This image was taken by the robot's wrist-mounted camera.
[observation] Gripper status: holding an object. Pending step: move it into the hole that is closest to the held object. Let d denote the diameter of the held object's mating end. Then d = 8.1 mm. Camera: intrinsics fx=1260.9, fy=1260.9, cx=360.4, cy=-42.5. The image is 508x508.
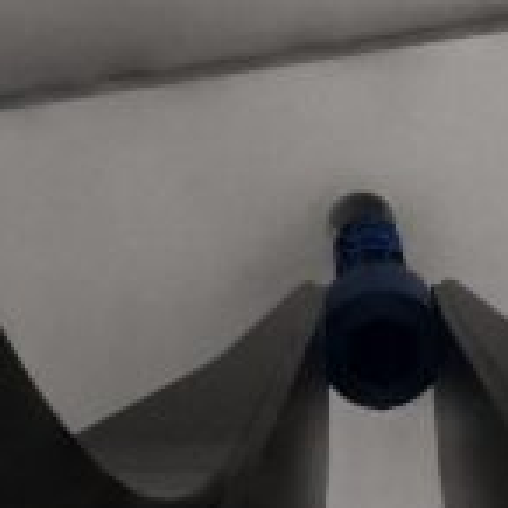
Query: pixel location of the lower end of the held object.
x=367, y=245
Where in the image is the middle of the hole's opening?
x=361, y=226
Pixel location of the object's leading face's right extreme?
x=401, y=245
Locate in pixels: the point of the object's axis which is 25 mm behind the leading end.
x=380, y=337
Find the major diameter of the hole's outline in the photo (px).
68 px
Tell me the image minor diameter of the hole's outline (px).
67 px
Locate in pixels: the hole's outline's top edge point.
x=361, y=192
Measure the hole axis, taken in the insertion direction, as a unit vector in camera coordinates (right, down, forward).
[-0.07, -0.03, 1.00]
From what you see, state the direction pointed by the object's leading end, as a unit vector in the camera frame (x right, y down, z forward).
[-0.05, -0.14, 0.99]
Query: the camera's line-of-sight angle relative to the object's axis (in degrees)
21°
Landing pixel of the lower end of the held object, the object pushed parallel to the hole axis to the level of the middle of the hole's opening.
x=359, y=217
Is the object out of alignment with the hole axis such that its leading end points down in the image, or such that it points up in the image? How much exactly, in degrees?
Up, 7°
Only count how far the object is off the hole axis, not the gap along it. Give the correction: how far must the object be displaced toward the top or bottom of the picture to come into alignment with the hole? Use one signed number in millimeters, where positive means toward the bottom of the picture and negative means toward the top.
+1.1 mm
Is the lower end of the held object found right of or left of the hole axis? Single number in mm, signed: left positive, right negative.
+0.2
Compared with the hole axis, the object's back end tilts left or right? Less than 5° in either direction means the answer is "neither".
neither
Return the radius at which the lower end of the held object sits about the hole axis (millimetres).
1.2 mm
